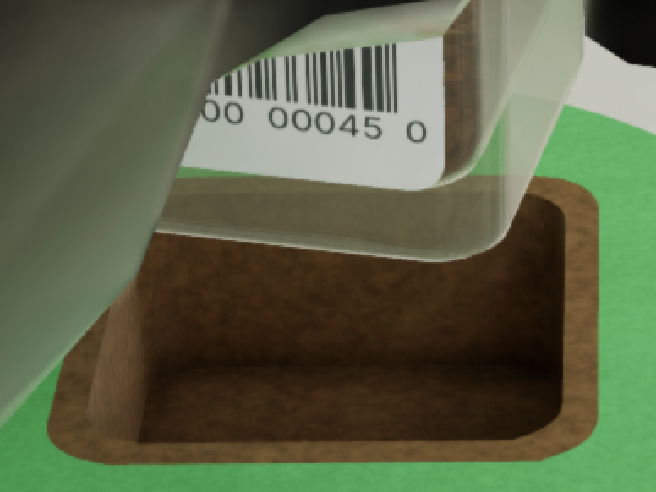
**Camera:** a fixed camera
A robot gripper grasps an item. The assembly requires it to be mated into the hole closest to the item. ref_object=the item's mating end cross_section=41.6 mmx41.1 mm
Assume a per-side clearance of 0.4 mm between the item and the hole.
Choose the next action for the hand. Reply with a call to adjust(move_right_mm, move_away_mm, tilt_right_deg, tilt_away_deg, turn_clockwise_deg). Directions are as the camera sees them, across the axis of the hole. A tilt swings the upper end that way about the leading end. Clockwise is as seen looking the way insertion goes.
adjust(0.4, -0.2, -1, -1, -11)

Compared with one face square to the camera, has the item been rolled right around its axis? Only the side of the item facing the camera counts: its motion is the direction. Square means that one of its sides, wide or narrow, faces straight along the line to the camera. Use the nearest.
No
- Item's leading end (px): (323, 142)
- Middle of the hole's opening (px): (337, 309)
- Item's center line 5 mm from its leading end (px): (321, 93)
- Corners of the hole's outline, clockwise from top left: (136, 193), (566, 190), (561, 439), (78, 443)
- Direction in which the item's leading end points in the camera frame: [-0.02, 0.87, 0.50]
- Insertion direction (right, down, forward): [-0.01, 0.85, 0.52]
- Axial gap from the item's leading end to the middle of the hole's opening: 18 mm
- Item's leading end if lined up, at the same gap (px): (327, 143)
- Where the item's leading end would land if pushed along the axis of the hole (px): (333, 309)
